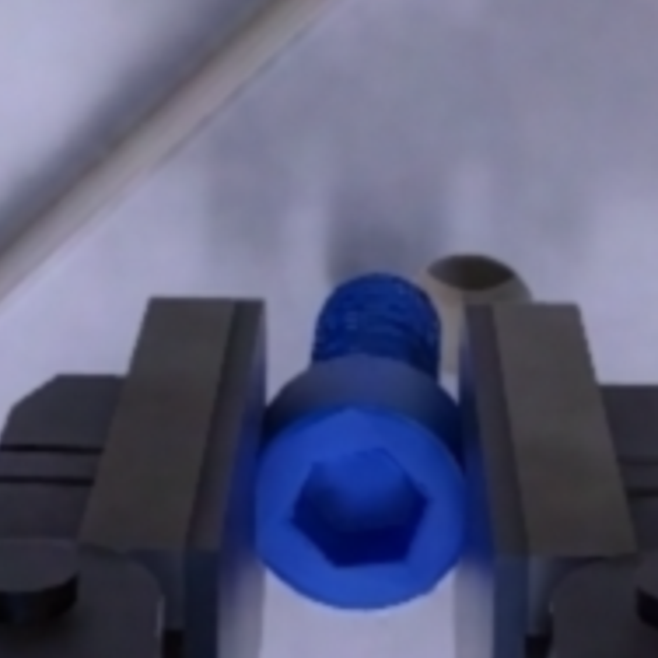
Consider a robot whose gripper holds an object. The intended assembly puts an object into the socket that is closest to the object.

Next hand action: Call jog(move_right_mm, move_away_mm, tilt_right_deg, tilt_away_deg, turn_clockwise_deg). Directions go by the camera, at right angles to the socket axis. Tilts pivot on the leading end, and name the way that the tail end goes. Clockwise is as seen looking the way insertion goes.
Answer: jog(5.9, 0.6, 0, 4, 0)

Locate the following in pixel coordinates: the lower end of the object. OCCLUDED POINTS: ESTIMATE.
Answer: [378, 329]

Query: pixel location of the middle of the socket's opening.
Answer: [467, 316]

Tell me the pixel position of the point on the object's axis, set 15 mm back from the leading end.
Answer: [367, 419]

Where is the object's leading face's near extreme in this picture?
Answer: [383, 270]

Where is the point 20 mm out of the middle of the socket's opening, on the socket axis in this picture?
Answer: [460, 456]

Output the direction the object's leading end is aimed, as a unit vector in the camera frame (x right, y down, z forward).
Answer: [0.08, -0.29, 0.95]

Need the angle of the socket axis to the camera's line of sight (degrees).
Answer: 25

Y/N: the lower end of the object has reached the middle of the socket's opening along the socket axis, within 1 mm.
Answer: No

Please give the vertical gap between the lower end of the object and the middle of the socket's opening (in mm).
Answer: 5

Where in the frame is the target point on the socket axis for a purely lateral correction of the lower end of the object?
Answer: [466, 346]

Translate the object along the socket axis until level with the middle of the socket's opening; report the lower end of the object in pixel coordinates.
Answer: [382, 300]

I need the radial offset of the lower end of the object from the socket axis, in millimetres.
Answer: 6
